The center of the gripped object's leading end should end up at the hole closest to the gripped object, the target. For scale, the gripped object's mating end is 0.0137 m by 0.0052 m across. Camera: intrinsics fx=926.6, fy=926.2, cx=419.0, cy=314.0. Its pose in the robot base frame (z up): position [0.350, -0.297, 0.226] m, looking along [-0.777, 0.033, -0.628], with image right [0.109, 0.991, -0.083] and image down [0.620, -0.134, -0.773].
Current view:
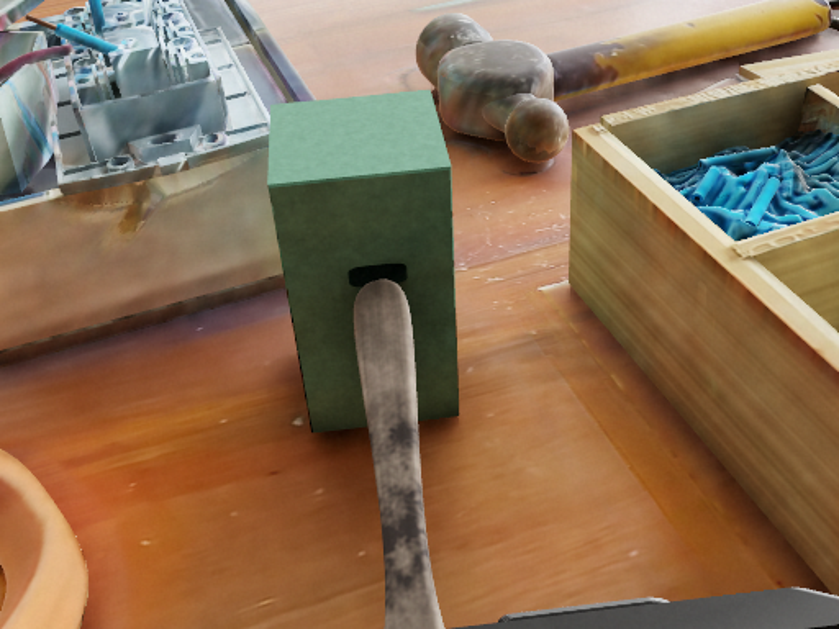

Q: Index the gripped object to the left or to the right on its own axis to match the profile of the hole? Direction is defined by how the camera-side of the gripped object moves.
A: right

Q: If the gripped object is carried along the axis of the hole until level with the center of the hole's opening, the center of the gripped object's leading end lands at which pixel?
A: (377, 275)

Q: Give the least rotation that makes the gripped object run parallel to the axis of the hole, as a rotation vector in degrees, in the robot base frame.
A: [0, -8, 1]

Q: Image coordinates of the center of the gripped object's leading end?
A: (378, 284)

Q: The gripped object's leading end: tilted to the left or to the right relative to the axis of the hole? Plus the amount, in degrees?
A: right, 1°

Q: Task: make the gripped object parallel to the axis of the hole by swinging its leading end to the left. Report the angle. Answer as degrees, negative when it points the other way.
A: 1

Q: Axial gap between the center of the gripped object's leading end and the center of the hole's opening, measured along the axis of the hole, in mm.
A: 4.1 mm

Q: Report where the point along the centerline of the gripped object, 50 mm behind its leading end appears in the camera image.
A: (395, 450)

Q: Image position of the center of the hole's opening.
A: (378, 275)

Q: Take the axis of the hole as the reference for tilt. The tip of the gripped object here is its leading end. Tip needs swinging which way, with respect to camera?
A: Away from the camera.

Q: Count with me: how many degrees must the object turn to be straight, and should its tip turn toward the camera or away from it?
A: 8 degrees, away from the camera.

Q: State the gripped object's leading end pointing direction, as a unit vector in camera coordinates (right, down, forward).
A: [-0.10, -0.73, 0.68]

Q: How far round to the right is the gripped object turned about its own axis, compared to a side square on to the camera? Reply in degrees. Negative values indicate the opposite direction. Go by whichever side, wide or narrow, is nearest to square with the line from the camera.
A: -10

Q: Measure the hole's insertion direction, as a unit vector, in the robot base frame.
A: [-1.00, 0.00, 0.00]

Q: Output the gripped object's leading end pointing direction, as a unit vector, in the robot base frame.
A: [-0.99, 0.02, 0.15]
